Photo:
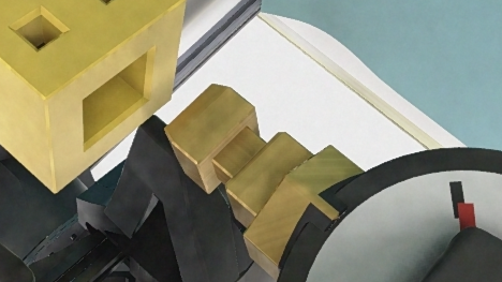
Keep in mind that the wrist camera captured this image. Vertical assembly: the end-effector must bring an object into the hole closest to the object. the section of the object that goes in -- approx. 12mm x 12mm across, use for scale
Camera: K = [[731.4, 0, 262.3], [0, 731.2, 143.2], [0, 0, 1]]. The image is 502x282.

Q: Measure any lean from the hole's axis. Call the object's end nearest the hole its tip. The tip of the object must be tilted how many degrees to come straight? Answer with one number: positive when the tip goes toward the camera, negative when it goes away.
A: +7°

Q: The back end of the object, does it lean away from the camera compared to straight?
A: No

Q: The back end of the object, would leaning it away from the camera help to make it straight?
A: Yes

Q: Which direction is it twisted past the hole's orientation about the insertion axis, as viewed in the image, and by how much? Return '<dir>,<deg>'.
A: counterclockwise,15

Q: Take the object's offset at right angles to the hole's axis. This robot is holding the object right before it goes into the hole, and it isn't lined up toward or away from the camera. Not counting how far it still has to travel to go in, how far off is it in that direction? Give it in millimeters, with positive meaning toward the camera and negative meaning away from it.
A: -5.1 mm

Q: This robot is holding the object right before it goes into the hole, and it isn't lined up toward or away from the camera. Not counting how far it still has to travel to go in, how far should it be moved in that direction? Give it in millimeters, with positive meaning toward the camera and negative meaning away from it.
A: +5.1 mm

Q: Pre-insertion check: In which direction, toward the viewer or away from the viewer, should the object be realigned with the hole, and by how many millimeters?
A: Toward the viewer, 5.1 mm

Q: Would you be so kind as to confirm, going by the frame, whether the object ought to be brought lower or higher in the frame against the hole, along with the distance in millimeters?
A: Lower, 4.9 mm

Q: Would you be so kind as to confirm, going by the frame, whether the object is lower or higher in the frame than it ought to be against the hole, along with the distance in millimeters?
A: Higher, 4.9 mm
